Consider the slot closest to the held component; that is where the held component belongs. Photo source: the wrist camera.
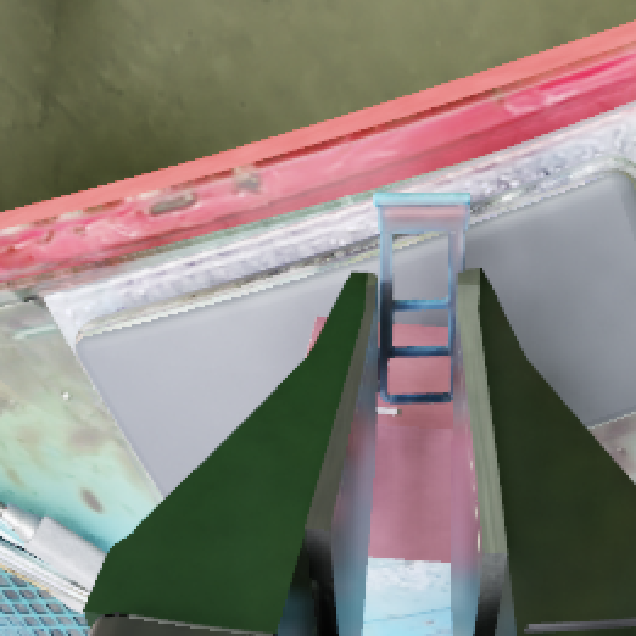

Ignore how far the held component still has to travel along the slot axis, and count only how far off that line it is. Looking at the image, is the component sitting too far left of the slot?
No
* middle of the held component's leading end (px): (418, 402)
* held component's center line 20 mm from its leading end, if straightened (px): (427, 312)
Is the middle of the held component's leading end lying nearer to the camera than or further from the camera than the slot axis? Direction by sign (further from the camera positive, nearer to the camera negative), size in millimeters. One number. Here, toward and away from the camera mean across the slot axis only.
-16.3
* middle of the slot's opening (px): (359, 408)
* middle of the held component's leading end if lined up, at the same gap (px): (363, 352)
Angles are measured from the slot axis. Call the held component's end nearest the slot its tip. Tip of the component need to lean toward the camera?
No
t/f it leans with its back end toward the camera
false
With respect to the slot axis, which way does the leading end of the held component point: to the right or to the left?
right
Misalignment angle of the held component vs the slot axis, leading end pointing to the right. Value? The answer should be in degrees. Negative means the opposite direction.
4
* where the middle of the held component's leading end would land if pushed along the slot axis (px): (411, 461)
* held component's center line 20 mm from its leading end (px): (420, 309)
